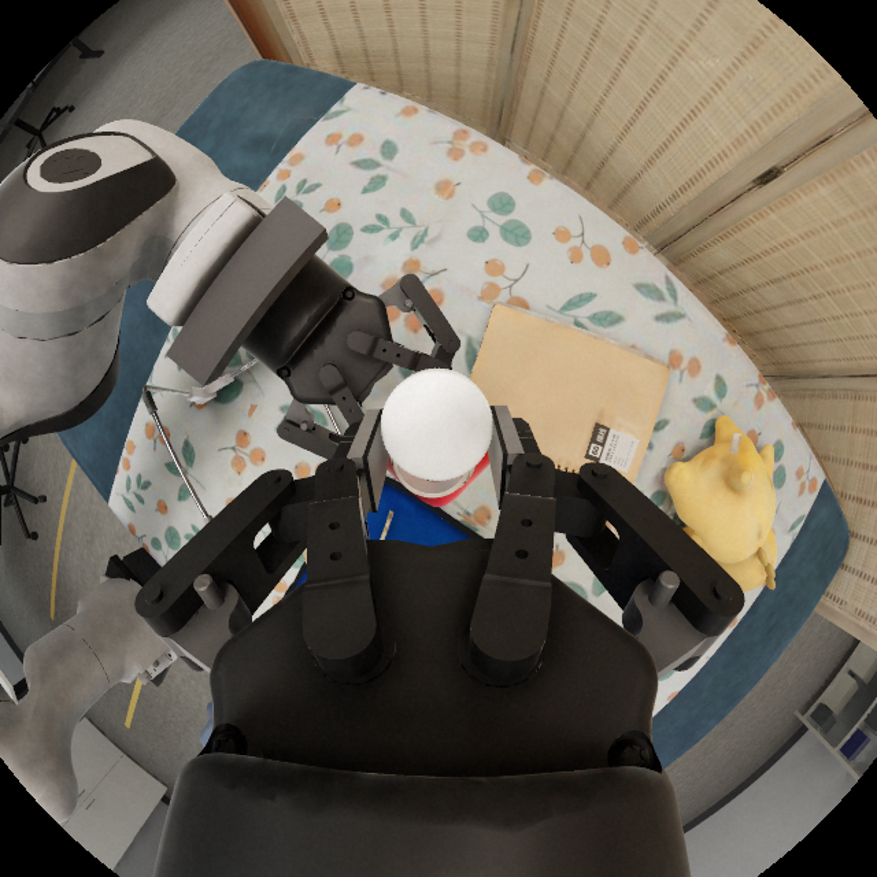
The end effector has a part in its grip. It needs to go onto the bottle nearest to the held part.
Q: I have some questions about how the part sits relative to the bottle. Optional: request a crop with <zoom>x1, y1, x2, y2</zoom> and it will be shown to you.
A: <zoom>320, 270, 590, 540</zoom>
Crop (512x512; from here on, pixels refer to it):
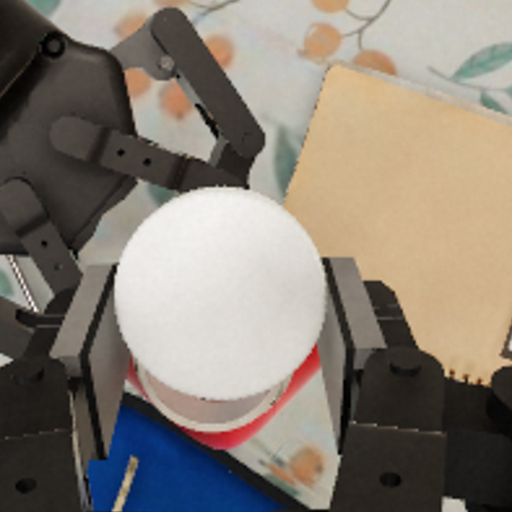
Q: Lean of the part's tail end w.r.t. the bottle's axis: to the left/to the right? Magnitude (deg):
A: right, 1°
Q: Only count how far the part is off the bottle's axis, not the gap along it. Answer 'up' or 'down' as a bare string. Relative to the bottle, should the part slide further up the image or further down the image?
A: down
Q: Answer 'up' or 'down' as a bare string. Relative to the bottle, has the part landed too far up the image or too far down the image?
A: up
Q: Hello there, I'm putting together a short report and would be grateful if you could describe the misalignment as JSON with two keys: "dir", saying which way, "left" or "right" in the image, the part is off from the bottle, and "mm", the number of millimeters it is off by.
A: {"dir": "right", "mm": 3}
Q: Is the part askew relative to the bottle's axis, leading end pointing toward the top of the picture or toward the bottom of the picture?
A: up
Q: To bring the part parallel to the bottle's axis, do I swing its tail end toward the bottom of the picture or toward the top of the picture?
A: up
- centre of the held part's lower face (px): (222, 284)
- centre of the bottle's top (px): (211, 360)
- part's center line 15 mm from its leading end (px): (220, 297)
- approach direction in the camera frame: [0.03, -0.11, 0.99]
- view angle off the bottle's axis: 10°
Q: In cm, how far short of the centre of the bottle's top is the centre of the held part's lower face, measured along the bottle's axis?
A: Can't tell exactly when looking along the axis: probably 0.1 to 1.8 cm. A side view would help.
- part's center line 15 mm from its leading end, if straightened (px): (219, 289)
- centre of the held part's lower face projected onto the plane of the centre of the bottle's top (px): (223, 282)
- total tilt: 6°
